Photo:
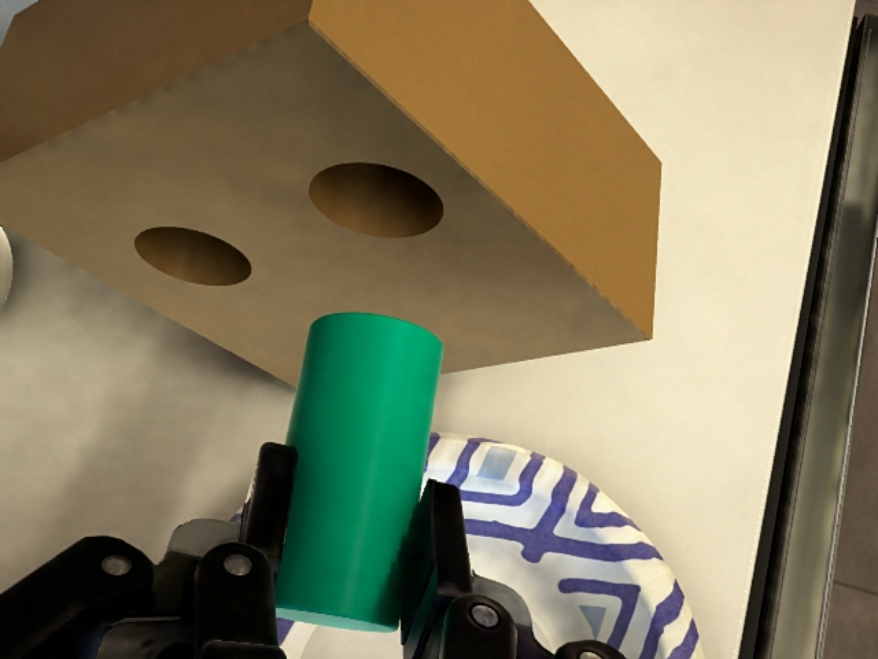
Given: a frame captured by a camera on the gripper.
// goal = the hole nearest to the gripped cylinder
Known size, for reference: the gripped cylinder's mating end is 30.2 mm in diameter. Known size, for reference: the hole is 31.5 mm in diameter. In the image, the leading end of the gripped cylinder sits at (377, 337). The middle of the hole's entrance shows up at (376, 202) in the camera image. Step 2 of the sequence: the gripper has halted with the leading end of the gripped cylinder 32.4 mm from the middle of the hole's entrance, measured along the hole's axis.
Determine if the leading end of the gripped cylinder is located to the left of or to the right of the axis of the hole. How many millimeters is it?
Right, 5.9 mm

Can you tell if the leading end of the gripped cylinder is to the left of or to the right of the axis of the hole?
Right

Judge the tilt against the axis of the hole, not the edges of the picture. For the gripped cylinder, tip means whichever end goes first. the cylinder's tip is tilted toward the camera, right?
yes

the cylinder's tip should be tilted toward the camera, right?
no

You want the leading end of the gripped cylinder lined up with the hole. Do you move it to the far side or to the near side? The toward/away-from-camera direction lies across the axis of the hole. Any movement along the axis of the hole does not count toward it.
Near side

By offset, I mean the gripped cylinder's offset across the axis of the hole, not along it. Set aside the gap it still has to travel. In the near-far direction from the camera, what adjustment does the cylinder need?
Move it nearer the camera.
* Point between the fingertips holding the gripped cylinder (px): (347, 500)
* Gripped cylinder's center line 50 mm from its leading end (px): (336, 564)
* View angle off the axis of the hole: 58°
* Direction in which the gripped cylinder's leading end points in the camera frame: [0.14, -0.92, 0.36]
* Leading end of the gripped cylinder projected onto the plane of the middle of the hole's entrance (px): (399, 214)
